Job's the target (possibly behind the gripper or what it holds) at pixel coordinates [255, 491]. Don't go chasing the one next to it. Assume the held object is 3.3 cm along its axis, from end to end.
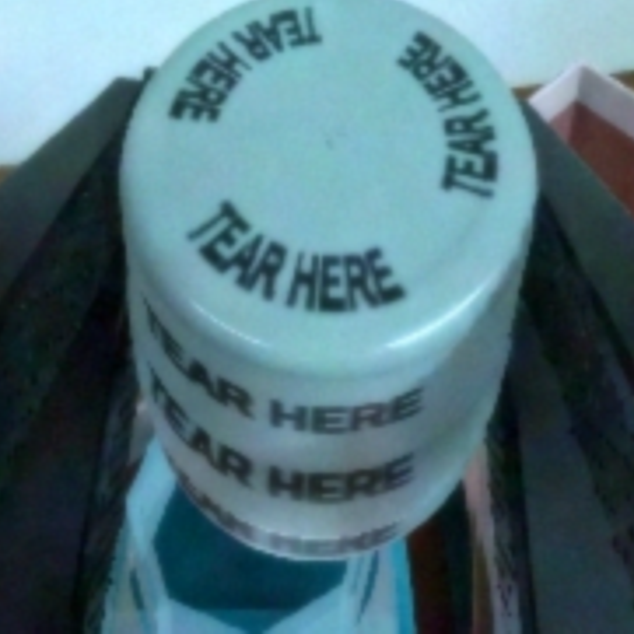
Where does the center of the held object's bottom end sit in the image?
(318, 347)
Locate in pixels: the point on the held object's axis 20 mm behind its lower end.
(325, 229)
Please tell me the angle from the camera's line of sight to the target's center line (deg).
26
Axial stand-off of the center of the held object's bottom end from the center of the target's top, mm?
24 mm
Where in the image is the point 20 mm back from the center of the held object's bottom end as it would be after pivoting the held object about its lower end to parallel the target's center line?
(325, 197)
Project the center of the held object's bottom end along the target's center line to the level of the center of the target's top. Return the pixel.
(312, 494)
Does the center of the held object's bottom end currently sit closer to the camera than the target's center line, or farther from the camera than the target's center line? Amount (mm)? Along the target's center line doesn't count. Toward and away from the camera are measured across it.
0 mm
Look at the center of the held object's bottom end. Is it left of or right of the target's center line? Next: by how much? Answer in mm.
6 mm right
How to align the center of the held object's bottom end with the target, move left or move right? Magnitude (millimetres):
6 mm left
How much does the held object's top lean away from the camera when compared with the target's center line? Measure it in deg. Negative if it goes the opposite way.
-8
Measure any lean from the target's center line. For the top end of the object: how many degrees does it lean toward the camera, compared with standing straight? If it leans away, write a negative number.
+8°
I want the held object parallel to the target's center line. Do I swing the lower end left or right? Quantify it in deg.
0°
